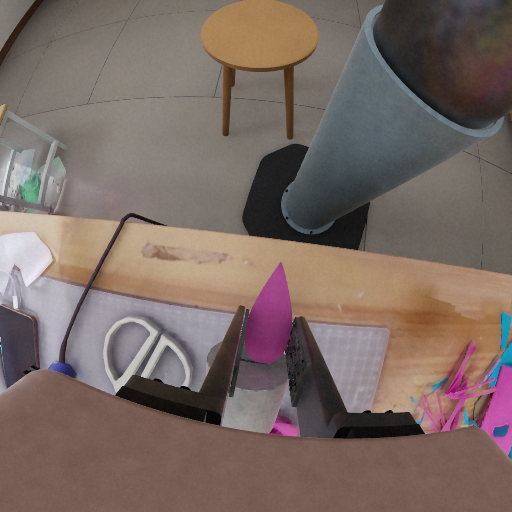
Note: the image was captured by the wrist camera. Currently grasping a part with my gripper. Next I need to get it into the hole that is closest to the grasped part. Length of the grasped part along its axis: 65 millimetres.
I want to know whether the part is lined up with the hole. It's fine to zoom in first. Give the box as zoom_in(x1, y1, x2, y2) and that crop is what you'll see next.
zoom_in(200, 220, 380, 400)
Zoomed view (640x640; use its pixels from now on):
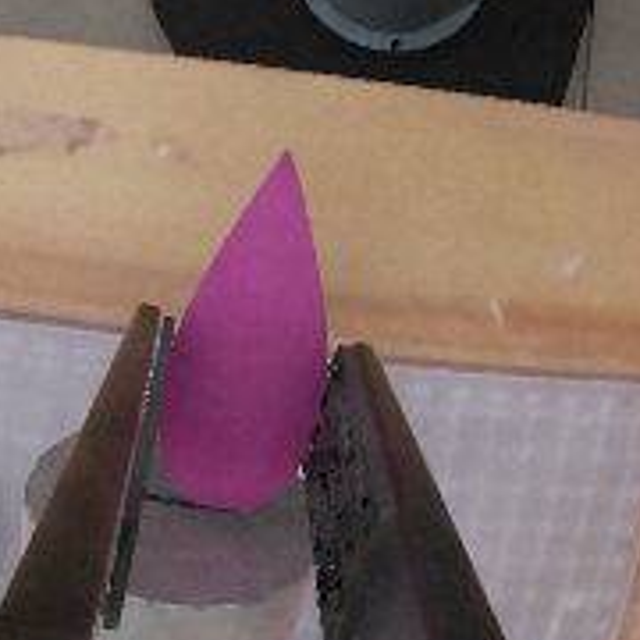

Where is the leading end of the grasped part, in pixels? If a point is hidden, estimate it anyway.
[220, 507]

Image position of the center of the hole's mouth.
[178, 502]

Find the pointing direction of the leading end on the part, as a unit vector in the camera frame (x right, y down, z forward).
[-0.15, 0.96, 0.24]

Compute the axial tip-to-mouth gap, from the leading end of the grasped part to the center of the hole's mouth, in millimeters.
2.6 mm

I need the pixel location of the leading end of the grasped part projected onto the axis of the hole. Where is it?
[180, 491]

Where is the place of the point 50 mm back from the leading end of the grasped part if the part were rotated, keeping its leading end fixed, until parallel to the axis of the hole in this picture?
[278, 246]

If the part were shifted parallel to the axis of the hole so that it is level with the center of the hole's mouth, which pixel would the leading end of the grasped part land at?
[217, 518]

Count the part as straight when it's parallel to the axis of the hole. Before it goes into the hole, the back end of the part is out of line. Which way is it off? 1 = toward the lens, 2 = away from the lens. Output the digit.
2

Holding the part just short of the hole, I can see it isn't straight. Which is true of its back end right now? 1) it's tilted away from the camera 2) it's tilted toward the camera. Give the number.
1

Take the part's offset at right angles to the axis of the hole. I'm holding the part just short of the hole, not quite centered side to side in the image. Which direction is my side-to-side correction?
Leftward.

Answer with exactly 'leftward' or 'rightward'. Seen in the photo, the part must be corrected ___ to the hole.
leftward

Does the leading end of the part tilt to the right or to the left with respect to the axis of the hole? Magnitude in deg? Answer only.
right, 1 deg

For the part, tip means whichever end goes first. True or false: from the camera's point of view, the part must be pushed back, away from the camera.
True

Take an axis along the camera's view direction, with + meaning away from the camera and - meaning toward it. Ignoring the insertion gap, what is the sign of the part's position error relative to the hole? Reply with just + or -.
-
